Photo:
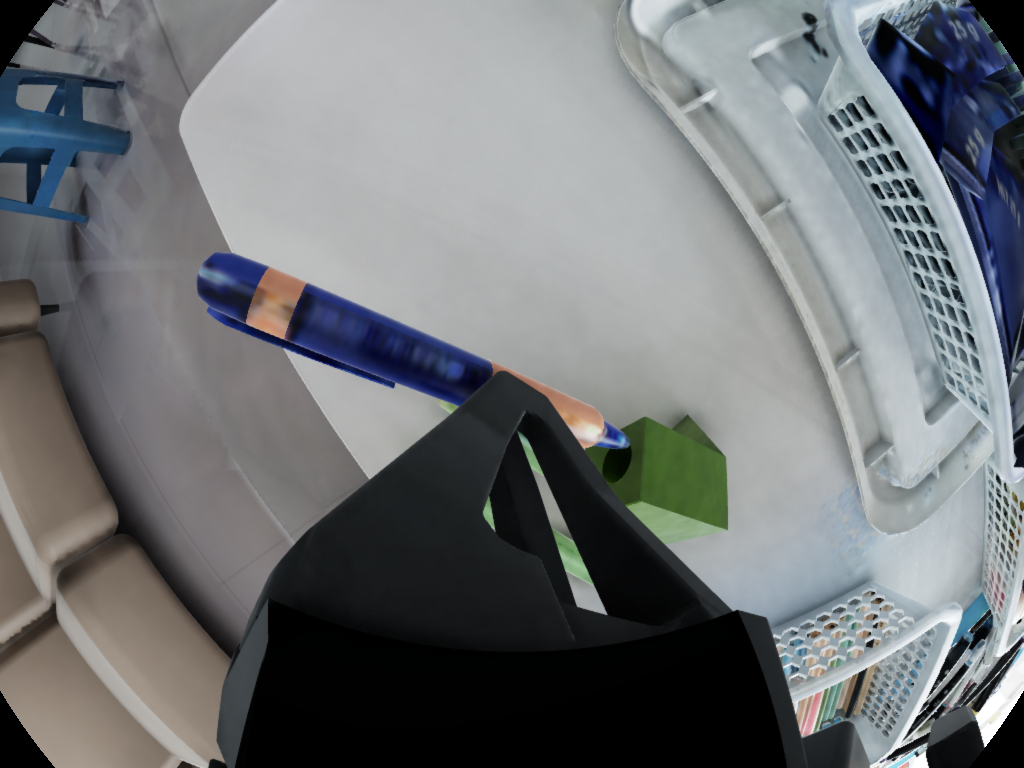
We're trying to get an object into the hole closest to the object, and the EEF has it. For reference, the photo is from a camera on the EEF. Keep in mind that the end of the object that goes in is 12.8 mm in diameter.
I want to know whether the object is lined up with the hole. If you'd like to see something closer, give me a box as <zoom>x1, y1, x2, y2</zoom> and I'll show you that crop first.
<zoom>530, 350, 690, 510</zoom>
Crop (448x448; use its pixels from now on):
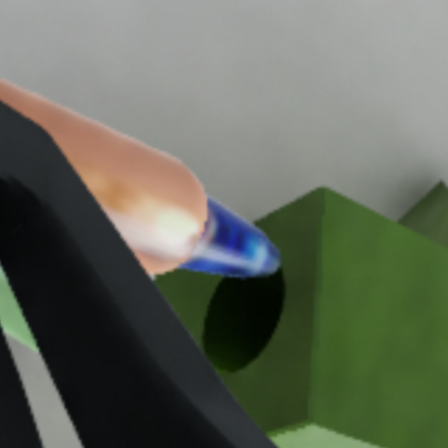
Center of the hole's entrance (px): (242, 312)
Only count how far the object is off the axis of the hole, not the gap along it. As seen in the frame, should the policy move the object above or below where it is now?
Below
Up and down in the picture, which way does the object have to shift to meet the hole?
Down
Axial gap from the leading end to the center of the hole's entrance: 2.8 mm
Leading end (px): (270, 261)
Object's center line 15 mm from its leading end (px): (176, 225)
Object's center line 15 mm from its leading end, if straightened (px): (163, 214)
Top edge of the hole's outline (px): (267, 253)
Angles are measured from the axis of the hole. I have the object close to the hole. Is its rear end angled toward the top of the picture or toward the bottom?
Bottom
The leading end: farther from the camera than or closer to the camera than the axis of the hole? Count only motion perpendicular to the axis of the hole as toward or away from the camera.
Closer
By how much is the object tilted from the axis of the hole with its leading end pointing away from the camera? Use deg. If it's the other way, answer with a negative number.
12
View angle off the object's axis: 44°
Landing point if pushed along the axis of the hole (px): (288, 269)
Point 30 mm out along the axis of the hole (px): (23, 221)
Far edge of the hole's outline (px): (211, 297)
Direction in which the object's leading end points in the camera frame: [0.81, 0.33, 0.48]
